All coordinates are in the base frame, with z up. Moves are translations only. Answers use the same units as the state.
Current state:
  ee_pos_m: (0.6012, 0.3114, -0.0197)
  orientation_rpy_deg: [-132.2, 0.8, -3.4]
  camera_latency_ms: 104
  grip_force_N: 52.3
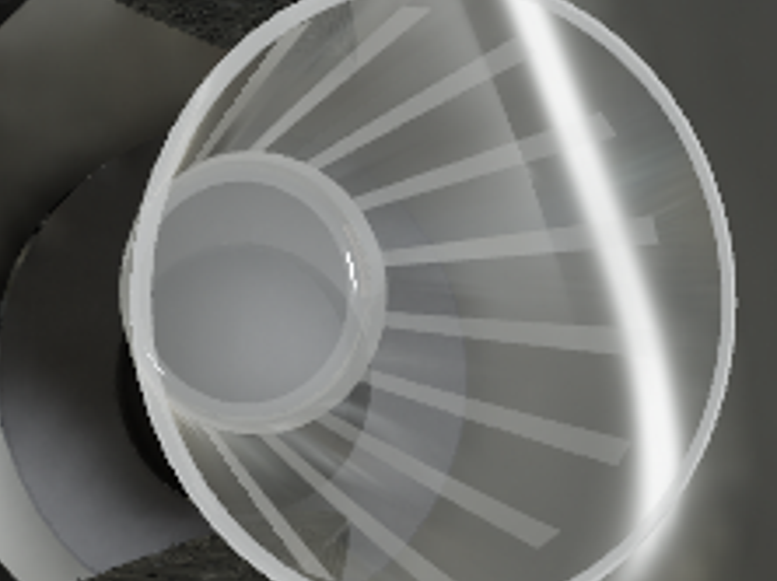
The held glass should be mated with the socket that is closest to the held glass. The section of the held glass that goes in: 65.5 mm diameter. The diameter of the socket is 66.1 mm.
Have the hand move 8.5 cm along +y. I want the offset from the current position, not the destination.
(0.0000, 0.0850, 0.0000)
